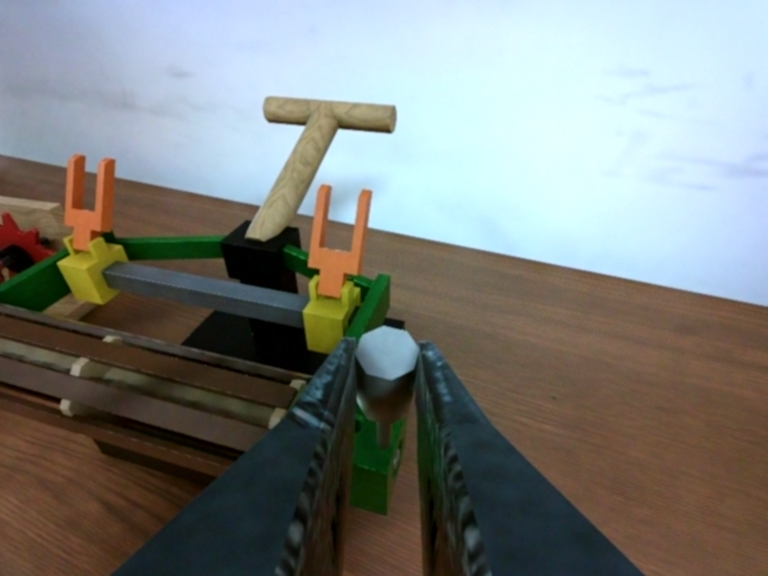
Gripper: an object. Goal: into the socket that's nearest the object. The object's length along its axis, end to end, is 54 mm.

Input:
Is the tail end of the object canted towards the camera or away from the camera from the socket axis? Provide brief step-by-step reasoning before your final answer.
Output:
Bottom at [383, 448]
50 mm back along its center line: [386, 361]
If it were straight, that would be at [384, 332]
The difference has a component of 26.0 px towards the camera
At about 2.9 px/mm, that's 26.0 / 2.9 = 9.0 mm
Its tail end leans asin(9.0 / 50) = 10° that way, so its bottom points away from the camera
=> Towards

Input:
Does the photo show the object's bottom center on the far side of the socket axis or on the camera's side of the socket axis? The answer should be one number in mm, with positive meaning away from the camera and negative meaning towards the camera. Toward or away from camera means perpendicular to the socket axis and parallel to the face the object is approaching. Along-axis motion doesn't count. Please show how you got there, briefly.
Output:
Bottom at [383, 448], socket at [353, 424]
Gap along the axis ≈ 1.5 mm
Pushed straight in, it lands at [383, 450]
Its miss has a component of 27.9 px towards the camera
Scale that way ≈ 2.63 px/mm
Offset = 27.9 / 2.63 = 10.6 mm
=> -10.6

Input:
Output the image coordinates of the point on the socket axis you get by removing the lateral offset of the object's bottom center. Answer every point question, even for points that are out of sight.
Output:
[353, 421]
